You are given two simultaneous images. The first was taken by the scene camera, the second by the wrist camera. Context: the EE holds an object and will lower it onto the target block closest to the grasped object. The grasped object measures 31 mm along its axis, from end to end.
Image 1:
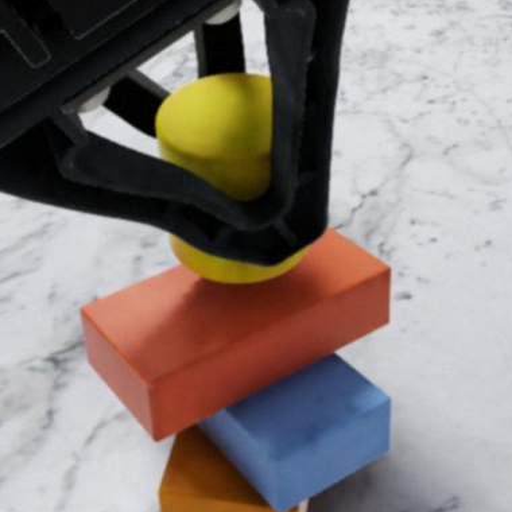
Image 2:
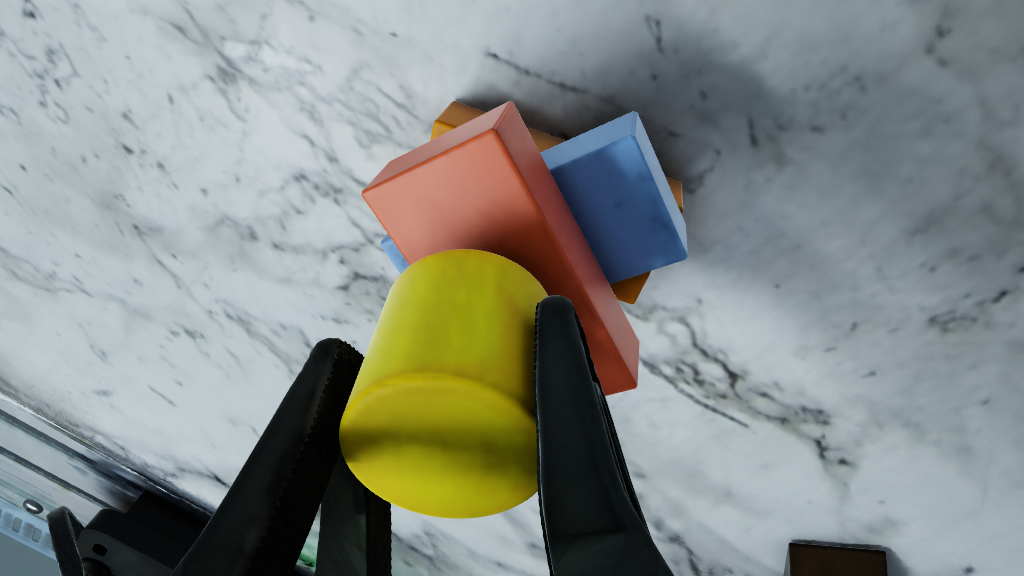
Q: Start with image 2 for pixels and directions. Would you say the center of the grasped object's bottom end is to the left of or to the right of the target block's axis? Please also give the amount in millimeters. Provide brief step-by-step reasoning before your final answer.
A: Leading end at (470, 318), target block at (506, 296)
Gap along the axis ≈ 9.9 mm
Pushed straight on, it lands at (483, 287)
Its miss has a component of 24.5 px to the left
Scale that way ≈ 5.23 px/mm
Offset = 24.5 / 5.23 = 4.7 mm
Answer: 4.7 mm left
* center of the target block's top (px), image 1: (236, 286)
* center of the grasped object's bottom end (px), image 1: (239, 234)
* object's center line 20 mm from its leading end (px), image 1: (235, 158)
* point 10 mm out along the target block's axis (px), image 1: (234, 247)
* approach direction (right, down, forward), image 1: [0.09, 0.88, 0.47]
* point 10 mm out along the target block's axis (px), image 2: (494, 328)
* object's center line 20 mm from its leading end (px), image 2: (456, 399)
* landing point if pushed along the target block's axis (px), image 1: (242, 273)
